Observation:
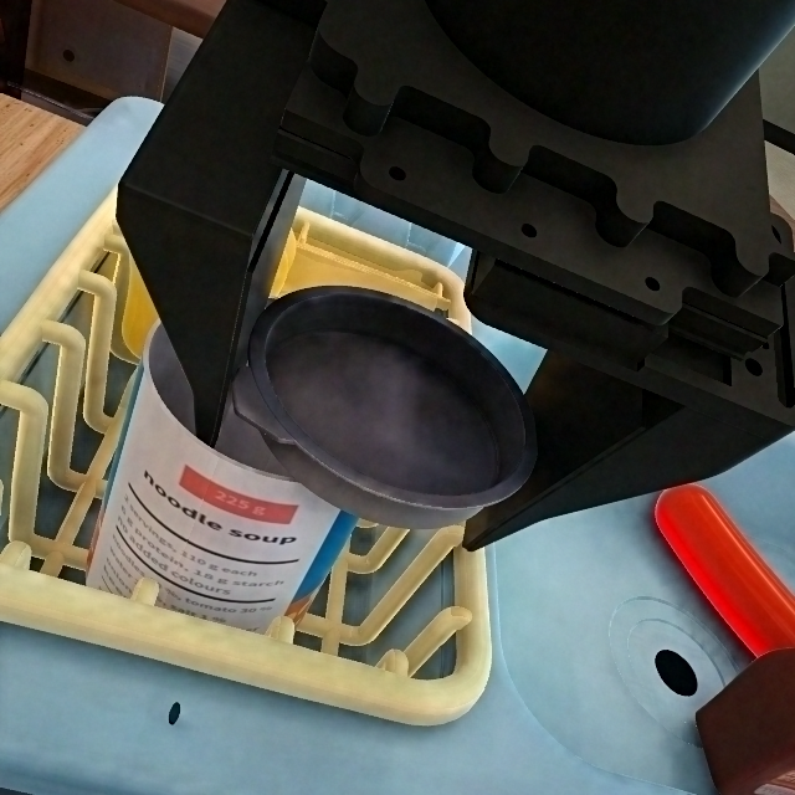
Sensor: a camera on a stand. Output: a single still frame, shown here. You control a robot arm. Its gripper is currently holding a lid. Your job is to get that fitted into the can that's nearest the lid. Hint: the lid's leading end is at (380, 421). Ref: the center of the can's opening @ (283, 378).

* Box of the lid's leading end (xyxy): [250, 333, 498, 529]
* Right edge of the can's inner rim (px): (401, 435)
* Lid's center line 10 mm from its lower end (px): (397, 389)
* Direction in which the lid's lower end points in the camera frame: [-0.39, 0.70, 0.60]
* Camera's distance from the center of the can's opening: 18.4 cm
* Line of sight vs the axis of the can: 51 degrees
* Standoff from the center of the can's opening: 4.7 mm
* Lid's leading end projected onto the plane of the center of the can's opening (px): (372, 435)

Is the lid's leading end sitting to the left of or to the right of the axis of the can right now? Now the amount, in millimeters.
23.8 mm right

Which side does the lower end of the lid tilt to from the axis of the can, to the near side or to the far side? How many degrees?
0 degrees

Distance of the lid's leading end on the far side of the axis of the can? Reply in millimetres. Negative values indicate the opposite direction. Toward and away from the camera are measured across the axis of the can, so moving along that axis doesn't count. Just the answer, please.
-4.6

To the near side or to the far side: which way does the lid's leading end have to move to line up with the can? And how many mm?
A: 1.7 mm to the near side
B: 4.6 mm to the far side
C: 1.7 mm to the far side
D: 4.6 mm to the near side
B
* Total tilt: 0 degrees
